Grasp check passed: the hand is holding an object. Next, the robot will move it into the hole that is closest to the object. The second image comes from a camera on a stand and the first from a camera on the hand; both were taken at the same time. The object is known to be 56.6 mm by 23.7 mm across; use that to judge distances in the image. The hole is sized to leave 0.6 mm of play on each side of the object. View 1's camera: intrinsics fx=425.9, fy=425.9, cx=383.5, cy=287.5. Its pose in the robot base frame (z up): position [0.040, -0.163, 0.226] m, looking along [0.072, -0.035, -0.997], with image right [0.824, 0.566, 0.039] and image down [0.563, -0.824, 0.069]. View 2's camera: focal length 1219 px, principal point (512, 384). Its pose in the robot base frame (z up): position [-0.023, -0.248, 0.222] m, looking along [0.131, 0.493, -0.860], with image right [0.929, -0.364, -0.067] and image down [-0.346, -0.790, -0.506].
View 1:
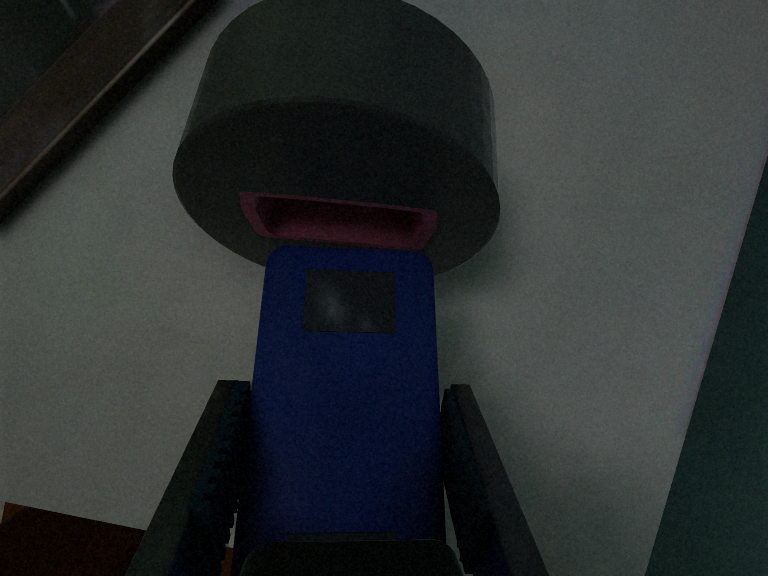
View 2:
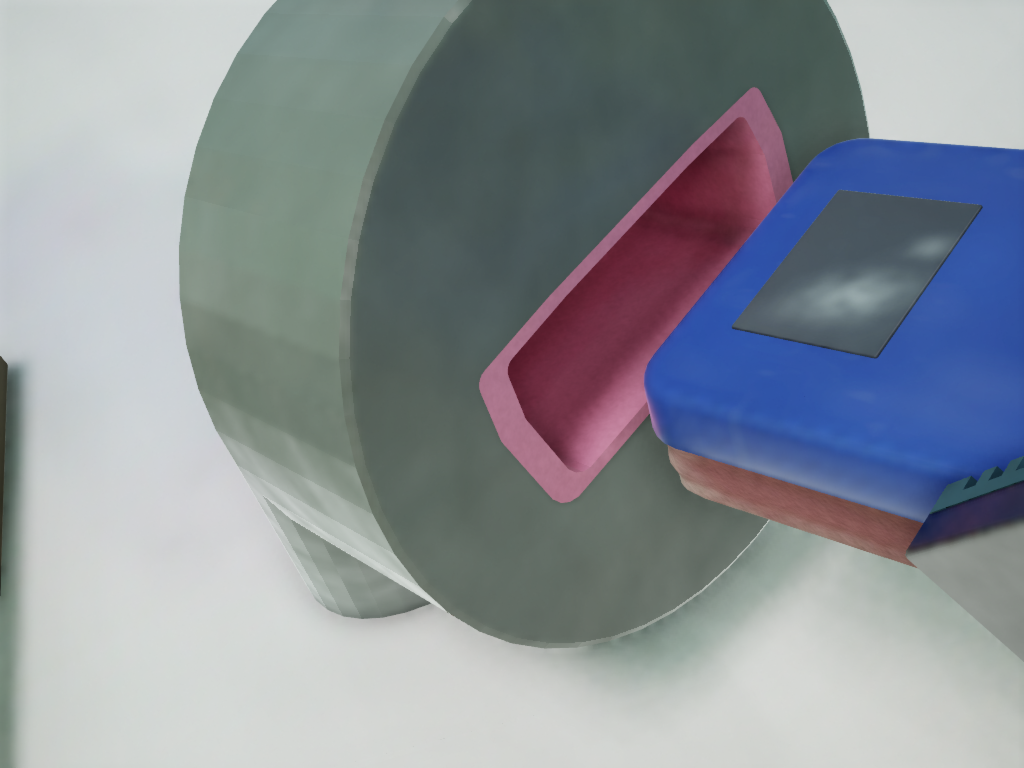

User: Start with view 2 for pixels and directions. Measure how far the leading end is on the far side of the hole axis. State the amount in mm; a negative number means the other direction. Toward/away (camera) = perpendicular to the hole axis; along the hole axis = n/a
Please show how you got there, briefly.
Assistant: View 2: leading end at (747, 309), hole at (659, 294)
View 1: leading end at (351, 258), hole at (339, 223)
Let g be the gap along the axis, d the offset away from view 2's camera, and s the offset downward in view 2
s ≈ -0.8 mm
In view 2 it looks 12.7 mm out along the axis: 0.76 g + 0.65 d = 12.7
In view 1 it looks 5.4 mm across the axis (right is positive): 0.69 d - 0.72 s = 5.4
Solving: g = 10.7 mm, d = 7.0 mm
Answer: +7.0
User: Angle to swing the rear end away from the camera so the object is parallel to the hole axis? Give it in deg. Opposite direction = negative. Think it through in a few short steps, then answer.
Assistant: If it were straight, the object would be seen about 53° from end-on
It's seen about 57° from end-on
Its rear end leans 57 - 53 = 4° away from the camera, so its leading end points toward the camera
Answer: -4
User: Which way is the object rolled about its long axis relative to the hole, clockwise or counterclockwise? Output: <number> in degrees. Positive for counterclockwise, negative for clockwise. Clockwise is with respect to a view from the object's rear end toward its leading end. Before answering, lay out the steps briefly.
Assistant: Across its leading end, its midline runs from (650, 433) to (833, 199)
Matched to the hole, that would run from (651, 435) to (832, 196)
So it's rolled about 1° clockwise
Answer: -1
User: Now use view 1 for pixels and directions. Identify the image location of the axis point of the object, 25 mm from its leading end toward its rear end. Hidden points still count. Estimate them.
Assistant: (348, 326)
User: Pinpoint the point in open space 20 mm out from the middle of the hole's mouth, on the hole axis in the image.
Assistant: (333, 274)
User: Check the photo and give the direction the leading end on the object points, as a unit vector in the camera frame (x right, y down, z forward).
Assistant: [0.00, -0.93, 0.37]
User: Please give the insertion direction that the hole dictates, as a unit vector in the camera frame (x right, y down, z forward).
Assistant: [0.07, -0.91, 0.40]
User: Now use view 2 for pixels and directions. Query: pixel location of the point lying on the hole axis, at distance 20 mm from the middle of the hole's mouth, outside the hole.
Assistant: (770, 320)
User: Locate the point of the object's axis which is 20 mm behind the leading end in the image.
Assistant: (874, 333)
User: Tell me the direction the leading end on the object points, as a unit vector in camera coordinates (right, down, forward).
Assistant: [-0.70, -0.20, 0.68]
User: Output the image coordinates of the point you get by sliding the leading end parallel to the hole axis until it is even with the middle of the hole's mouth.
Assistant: (690, 295)
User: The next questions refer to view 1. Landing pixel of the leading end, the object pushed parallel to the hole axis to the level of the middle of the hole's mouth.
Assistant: (353, 232)
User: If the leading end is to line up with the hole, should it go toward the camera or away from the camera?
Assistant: Toward
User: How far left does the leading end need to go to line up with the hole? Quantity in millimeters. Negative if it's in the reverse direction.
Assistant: +5.3
